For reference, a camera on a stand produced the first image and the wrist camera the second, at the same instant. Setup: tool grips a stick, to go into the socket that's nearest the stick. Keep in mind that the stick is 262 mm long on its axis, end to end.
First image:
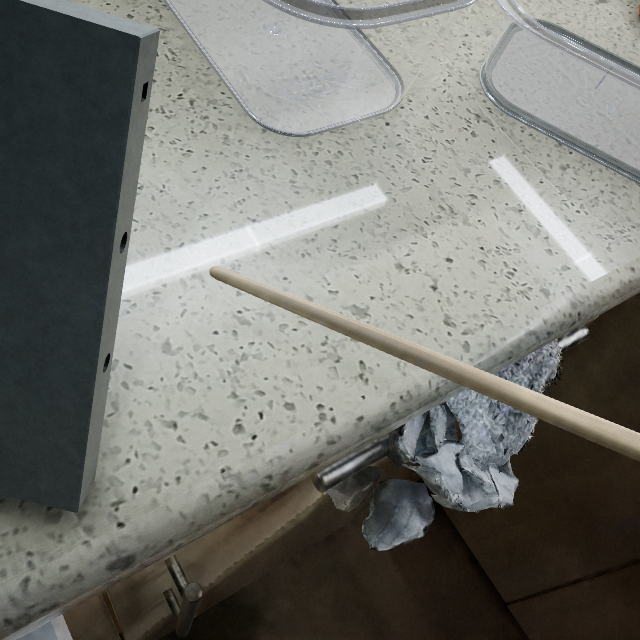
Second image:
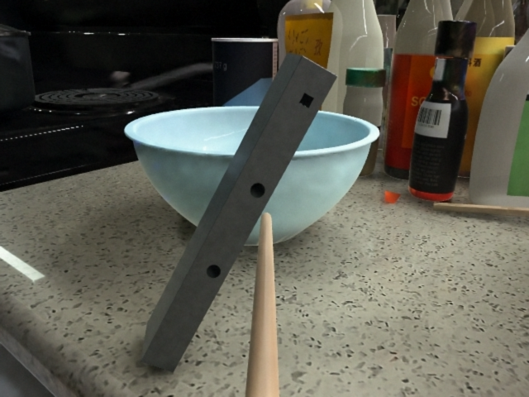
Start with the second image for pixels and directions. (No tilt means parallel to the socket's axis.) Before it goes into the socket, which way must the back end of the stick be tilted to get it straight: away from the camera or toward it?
The back end must be tilted 3° away from the camera.

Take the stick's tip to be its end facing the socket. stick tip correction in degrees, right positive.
-8

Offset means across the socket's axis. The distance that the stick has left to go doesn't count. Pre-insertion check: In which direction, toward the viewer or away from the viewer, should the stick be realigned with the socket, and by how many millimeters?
Toward the viewer, 1 mm

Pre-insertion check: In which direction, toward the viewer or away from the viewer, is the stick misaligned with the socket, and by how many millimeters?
Away from the viewer, 1 mm

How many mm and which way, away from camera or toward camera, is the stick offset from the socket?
1 mm away from the camera.
